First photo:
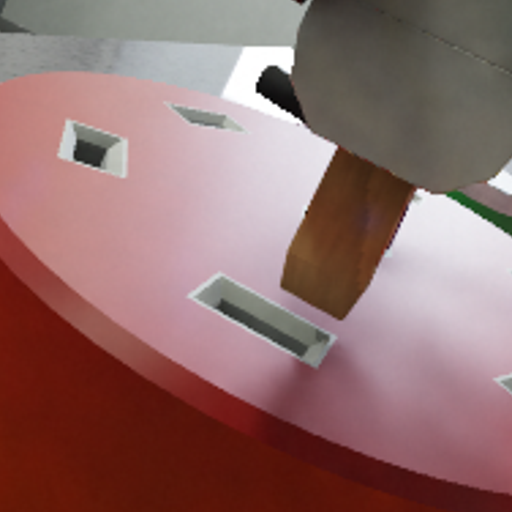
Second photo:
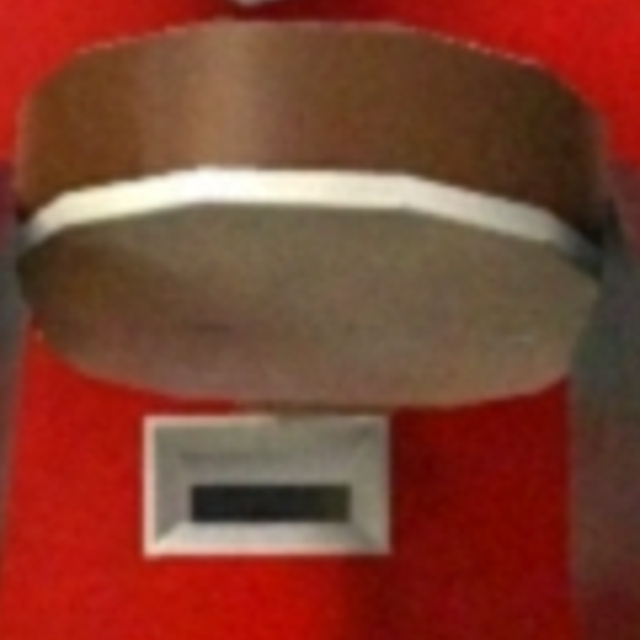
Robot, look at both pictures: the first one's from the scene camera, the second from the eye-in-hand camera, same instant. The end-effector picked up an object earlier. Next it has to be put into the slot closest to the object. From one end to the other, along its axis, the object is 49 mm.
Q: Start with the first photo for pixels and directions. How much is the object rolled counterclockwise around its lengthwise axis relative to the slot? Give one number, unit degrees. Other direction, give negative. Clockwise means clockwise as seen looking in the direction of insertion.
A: -3
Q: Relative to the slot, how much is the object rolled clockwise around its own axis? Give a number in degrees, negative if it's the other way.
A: 3
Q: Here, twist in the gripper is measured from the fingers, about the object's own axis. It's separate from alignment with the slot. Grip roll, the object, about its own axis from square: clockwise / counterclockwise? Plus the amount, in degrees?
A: counterclockwise, 1°
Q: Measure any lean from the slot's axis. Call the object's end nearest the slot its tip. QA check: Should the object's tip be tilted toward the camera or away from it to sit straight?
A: The tip should be tilted 6° away from the camera.
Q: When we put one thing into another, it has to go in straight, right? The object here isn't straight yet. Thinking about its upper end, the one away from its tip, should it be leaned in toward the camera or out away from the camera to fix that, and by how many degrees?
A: In toward the camera, 6 degrees.
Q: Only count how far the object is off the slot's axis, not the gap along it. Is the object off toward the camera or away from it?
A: away
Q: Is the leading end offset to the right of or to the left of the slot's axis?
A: right
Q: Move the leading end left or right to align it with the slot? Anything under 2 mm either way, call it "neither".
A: left
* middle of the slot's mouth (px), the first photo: (264, 317)
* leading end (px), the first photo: (311, 303)
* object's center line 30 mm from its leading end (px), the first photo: (437, 40)
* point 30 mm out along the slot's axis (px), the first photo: (397, 41)
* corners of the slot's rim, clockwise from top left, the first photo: (200, 298), (223, 279), (325, 335), (309, 358)
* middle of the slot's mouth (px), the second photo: (266, 484)
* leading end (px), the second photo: (319, 403)
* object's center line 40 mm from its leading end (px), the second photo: (309, 182)
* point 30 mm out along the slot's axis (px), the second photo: (258, 410)
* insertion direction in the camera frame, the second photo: [-0.01, 0.19, 0.98]
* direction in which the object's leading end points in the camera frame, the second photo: [0.01, 0.29, 0.96]
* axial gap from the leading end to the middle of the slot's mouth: 1.6 mm
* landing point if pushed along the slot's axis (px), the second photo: (319, 406)
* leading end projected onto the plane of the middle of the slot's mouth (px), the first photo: (304, 317)
